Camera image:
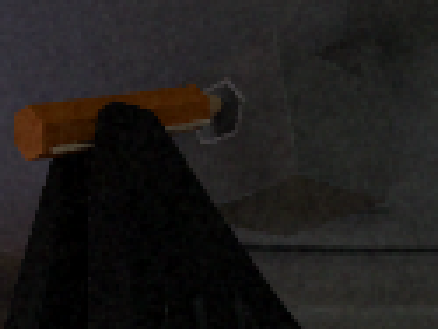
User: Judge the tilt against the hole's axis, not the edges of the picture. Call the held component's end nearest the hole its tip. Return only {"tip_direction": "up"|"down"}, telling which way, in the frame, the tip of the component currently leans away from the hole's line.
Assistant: {"tip_direction": "up"}
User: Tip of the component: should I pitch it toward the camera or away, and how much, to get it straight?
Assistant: Toward, 9°
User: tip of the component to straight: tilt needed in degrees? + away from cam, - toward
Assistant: -9°
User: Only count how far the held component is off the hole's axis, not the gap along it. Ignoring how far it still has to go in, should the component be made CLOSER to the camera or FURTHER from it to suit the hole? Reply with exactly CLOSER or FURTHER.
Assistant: FURTHER
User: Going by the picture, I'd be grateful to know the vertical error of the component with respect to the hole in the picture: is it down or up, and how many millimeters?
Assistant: Up, 2.6 mm
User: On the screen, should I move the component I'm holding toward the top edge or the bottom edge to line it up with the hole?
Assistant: bottom
